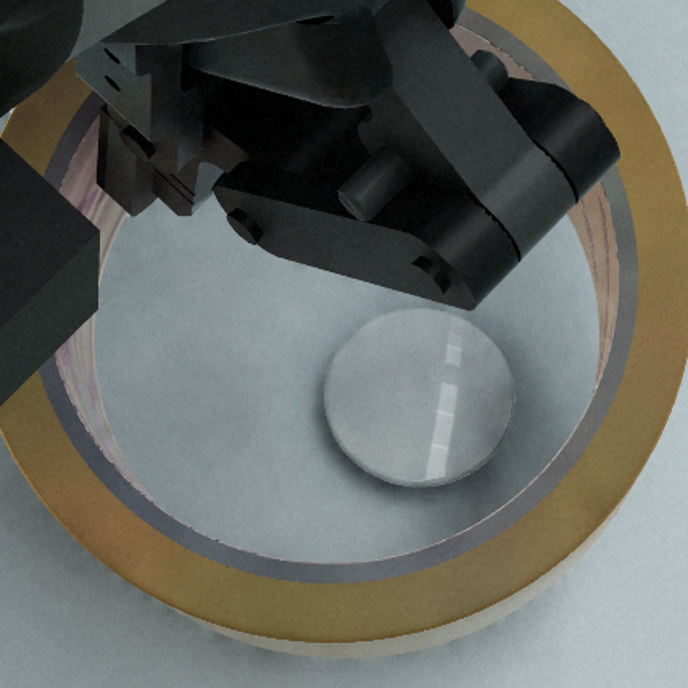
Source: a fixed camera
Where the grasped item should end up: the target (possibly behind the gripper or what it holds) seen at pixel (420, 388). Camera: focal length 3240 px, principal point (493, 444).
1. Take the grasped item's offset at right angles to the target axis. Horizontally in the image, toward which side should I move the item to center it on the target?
The right.

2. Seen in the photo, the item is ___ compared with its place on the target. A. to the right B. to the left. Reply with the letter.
B

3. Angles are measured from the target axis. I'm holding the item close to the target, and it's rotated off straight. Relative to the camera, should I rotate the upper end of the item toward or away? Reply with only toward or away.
away

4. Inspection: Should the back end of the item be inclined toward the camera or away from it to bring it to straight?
The back end should be inclined 14.7° away from the camera.

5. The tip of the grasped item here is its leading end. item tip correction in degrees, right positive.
-1.8

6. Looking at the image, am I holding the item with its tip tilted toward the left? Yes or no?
No
